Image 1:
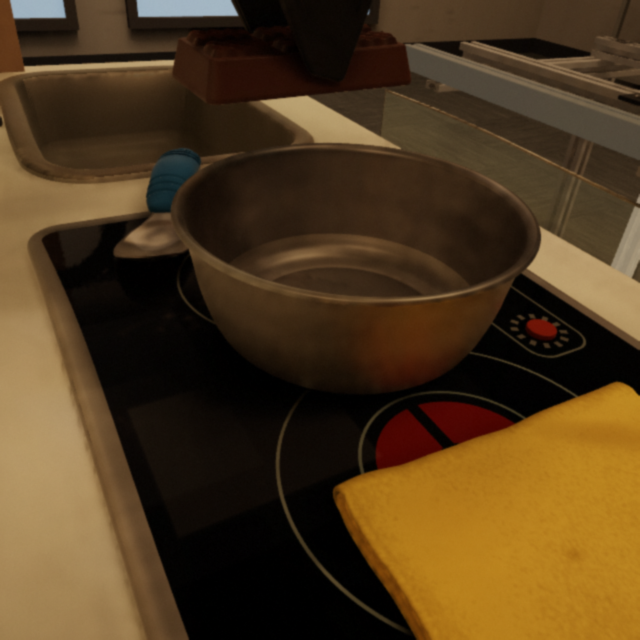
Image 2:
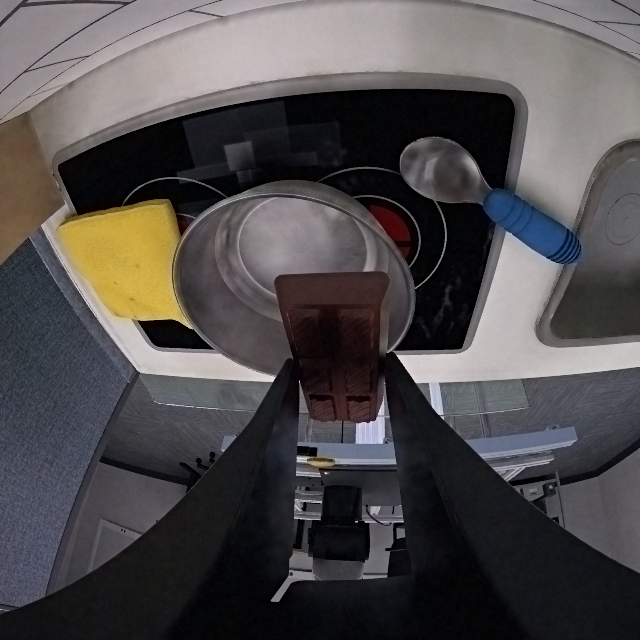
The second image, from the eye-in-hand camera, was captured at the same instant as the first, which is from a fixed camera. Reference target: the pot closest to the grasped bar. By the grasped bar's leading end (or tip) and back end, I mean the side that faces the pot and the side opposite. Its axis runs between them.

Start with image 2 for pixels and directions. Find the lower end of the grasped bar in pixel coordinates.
(339, 350)
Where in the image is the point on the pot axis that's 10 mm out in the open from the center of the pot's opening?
(285, 325)
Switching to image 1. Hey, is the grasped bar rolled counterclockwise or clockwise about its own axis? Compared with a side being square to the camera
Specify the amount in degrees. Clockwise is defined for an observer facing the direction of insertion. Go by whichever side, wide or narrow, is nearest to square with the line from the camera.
27.9 degrees counterclockwise
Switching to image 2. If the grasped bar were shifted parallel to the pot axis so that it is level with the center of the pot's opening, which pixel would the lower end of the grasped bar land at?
(342, 290)
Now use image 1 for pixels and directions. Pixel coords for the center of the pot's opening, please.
(356, 202)
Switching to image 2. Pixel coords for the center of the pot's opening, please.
(288, 310)
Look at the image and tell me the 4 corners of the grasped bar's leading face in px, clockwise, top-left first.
(272, 274), (390, 270), (383, 400), (306, 399)
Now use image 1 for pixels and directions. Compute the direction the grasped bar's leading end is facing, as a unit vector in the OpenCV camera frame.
[-0.05, 0.81, 0.58]
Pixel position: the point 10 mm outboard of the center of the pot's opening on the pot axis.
(359, 173)
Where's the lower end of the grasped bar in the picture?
(294, 80)
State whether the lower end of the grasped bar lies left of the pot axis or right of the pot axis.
Left
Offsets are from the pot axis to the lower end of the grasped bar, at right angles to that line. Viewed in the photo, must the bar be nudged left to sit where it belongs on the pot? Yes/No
No
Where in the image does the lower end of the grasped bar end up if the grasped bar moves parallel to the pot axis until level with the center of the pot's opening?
(290, 178)
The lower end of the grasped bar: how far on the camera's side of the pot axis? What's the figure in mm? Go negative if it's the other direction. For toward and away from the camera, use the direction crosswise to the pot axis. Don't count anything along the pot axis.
-16.6
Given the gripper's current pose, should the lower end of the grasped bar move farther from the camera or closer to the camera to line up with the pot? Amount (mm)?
16.6 mm closer
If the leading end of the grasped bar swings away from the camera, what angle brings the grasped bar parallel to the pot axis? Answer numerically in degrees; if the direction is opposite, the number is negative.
-0.7
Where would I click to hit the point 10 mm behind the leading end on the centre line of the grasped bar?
(294, 47)
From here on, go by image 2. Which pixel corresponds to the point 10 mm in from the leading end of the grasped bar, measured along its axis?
(337, 372)
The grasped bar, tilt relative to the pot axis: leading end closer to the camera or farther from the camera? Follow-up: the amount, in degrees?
1.0 degrees farther
